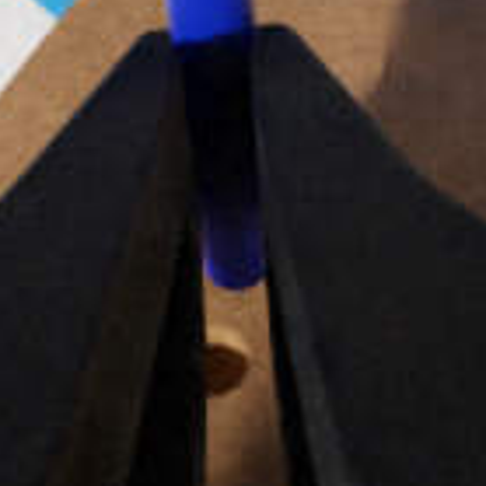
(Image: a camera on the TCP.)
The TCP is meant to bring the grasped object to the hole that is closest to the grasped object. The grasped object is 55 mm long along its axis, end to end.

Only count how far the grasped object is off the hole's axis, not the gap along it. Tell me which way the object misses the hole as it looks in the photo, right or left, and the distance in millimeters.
Right, 4 millimeters

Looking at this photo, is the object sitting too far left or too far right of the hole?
It's sitting too far right.
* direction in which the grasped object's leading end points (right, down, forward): [0.06, 0.61, 0.79]
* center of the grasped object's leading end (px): [237, 262]

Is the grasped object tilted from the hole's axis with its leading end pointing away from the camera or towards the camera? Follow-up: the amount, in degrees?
4° towards
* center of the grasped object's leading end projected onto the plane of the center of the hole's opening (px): [248, 340]
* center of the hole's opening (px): [209, 360]

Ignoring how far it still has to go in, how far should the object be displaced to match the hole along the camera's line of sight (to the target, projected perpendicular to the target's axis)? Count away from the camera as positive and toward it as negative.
-1 mm
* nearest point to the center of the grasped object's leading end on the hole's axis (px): [194, 284]
